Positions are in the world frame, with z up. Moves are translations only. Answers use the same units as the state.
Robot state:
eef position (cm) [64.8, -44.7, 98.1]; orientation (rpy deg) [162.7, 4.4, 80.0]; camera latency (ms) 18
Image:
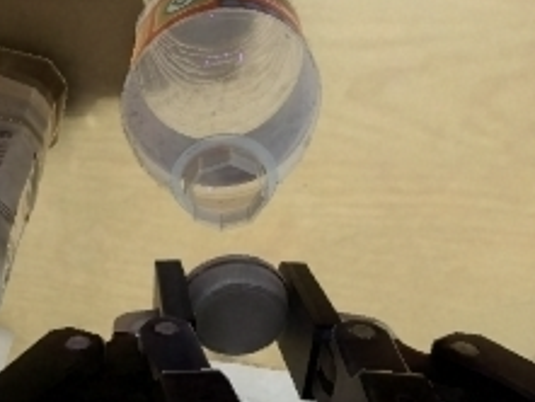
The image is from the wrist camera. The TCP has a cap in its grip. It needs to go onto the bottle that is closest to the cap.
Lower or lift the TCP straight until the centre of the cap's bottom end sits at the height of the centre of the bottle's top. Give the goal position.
[64.8, -44.7, 95.7]

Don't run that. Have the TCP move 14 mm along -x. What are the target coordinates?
[63.4, -44.7, 98.1]

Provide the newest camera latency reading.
18 ms
